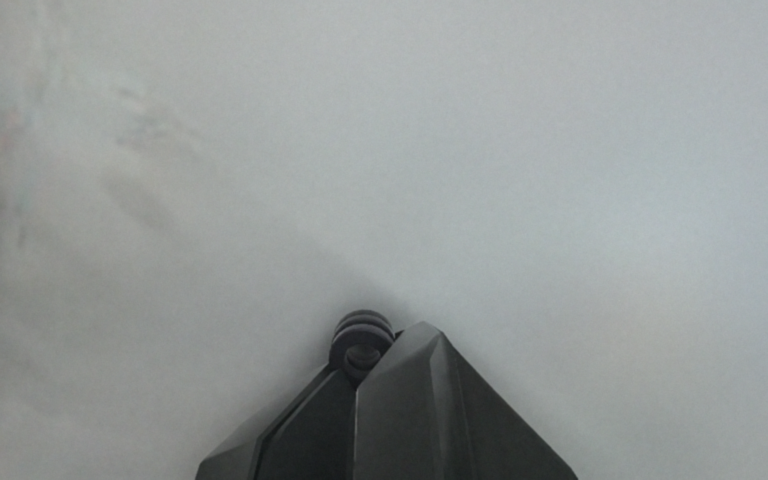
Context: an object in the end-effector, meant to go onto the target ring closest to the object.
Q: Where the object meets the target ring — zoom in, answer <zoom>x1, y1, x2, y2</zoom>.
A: <zoom>310, 290, 420, 400</zoom>
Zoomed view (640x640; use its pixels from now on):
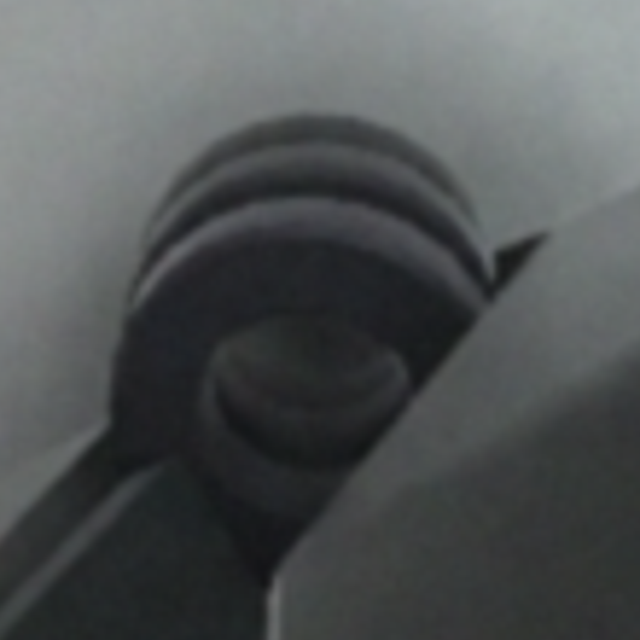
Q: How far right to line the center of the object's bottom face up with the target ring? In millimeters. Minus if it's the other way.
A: -0.1
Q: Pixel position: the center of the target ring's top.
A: [313, 349]
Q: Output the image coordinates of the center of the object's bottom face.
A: [314, 376]
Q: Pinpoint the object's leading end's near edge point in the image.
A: [326, 193]
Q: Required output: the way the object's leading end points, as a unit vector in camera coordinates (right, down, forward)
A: [0.07, -0.24, 0.97]
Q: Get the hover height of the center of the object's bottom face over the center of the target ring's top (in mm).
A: 1.7 mm
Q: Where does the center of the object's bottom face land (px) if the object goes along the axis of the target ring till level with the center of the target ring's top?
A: [316, 350]
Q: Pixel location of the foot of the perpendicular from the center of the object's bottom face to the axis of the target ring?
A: [311, 376]
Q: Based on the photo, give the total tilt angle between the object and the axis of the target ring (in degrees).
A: 5°
